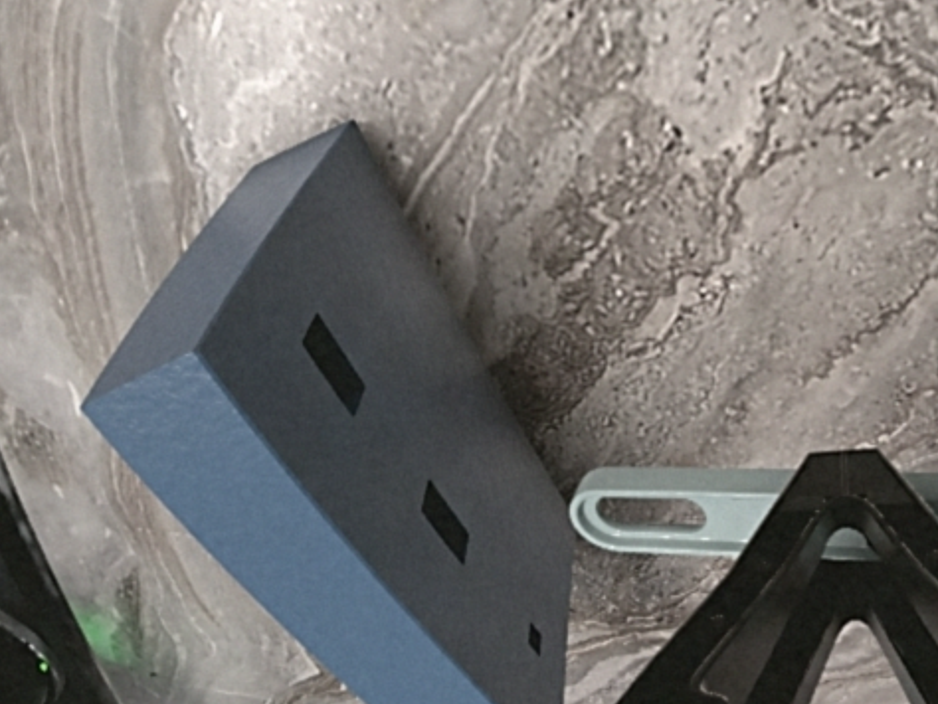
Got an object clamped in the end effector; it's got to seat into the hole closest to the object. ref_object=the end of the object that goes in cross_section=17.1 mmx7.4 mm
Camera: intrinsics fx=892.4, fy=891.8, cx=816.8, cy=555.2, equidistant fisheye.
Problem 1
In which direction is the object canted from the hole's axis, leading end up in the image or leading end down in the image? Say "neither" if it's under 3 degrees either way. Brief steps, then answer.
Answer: Leading end at [577, 509]
30 mm back along its center line: [716, 513]
If it were straight, that would be at [719, 475]
The difference has a component of 35.7 px down in the image
At about 5.18 px/mm, that's 35.7 / 5.18 = 6.9 mm
Its rear end leans asin(6.9 / 30) = 13° that way, so its leading end points up in the image
So: up
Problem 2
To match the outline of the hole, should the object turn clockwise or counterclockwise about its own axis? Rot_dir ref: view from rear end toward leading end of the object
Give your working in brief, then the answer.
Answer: Across its leading end, its midline runs from [569, 491] to [584, 525]
Matched to the hole, that would run from [569, 493] to [584, 524]
So it's rolled about 5° clockwise
So: counterclockwise
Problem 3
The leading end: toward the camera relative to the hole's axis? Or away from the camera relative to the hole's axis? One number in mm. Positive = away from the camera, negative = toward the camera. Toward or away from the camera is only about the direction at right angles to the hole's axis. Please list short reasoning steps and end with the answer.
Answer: Leading end at [577, 509], hole at [446, 523]
Gap along the axis ≈ 31.8 mm
Pushed straight in, it lands at [442, 542]
Its miss has a component of 8.3 px toward the camera
Scale that way ≈ 2.1 px/mm
Offset = 8.3 / 2.1 = 4.0 mm
So: -4.0
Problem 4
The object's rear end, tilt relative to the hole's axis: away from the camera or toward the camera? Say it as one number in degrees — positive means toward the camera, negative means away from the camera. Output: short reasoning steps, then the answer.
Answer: If it were straight, the object would be seen about 71° from end-on
It's seen about 62° from end-on
Its rear end leans 71 - 62 = 9° toward the camera, so its leading end points away from the camera
So: 9
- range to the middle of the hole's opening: 19.8 cm
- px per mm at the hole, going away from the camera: 2.1
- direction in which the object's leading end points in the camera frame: [-0.98, -0.04, 0.21]
